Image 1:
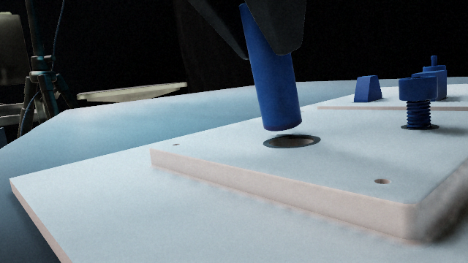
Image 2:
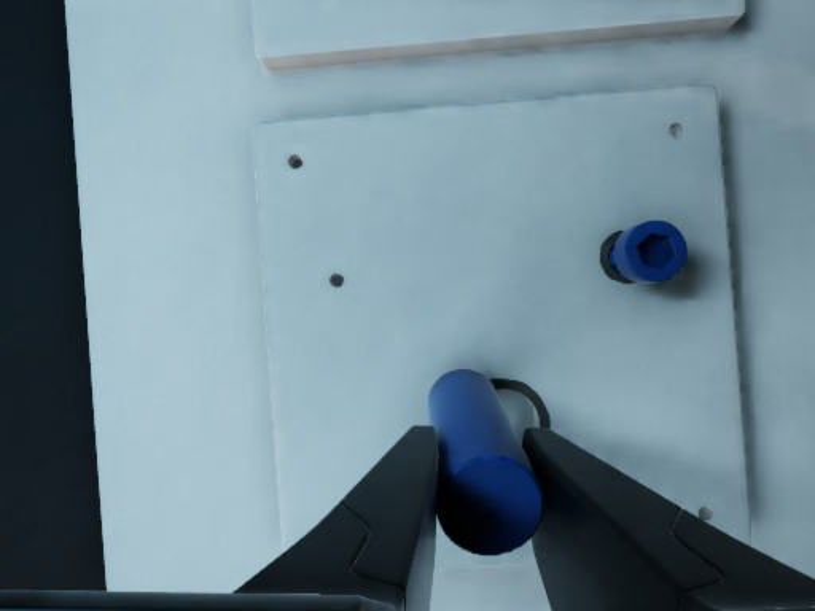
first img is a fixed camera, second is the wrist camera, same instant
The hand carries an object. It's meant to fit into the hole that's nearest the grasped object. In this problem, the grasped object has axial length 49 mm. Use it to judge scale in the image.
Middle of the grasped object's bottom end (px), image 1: [282, 124]
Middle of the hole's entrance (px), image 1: [291, 141]
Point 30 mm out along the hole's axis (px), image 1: [284, 61]
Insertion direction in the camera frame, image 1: [0.11, 0.98, 0.18]
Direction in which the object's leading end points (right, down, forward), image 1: [0.22, 0.93, 0.29]
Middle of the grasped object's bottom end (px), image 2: [462, 402]
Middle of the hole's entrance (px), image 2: [503, 425]
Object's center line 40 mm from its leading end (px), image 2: [483, 479]
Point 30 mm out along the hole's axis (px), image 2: [524, 457]
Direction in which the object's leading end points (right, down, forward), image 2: [0.01, -0.15, 0.99]
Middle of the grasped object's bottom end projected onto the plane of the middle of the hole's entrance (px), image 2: [461, 399]
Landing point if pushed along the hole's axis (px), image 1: [283, 135]

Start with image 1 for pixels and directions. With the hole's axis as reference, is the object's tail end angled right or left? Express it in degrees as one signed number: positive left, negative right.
5.2

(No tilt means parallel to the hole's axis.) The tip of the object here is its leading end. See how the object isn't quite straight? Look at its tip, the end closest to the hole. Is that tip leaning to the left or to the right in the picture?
Right

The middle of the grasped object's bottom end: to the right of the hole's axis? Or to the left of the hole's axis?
Left

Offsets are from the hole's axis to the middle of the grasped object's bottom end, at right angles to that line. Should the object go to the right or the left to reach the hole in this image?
The right

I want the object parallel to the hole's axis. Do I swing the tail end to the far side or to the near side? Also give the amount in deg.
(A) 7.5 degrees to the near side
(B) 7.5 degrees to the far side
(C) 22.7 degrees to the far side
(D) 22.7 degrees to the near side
B

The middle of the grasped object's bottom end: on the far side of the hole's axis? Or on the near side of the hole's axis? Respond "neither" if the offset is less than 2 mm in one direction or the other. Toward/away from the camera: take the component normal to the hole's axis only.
Far side

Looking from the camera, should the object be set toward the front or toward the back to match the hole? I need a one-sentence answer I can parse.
It should be set toward the front.
